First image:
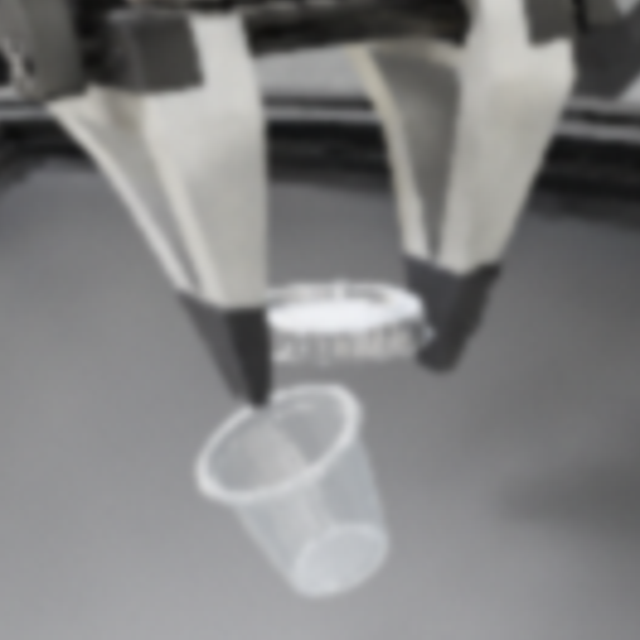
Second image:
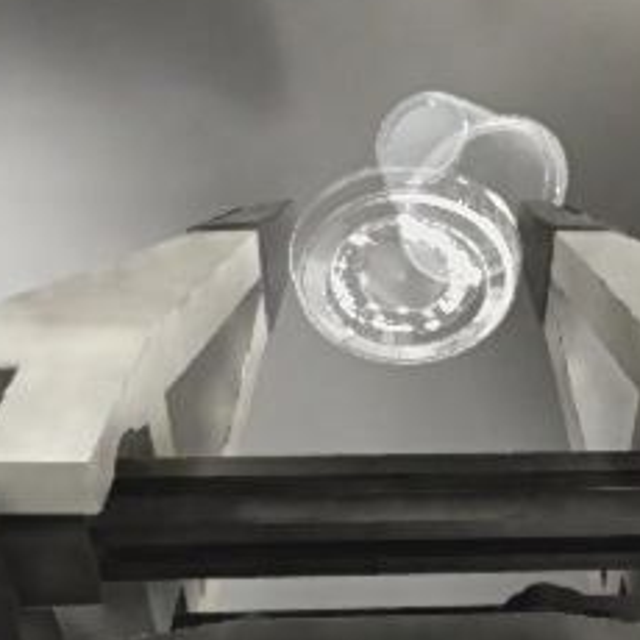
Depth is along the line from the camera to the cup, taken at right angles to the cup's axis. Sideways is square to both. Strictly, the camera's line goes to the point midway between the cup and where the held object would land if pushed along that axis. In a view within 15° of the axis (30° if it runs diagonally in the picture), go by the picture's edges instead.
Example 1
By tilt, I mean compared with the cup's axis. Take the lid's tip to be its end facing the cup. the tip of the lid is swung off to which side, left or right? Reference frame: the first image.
left
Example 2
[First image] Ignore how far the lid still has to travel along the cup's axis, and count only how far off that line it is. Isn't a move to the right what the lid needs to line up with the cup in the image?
No
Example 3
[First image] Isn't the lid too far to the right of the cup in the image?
Yes
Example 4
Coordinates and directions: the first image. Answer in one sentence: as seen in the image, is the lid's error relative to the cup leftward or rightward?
Its error is rightward.
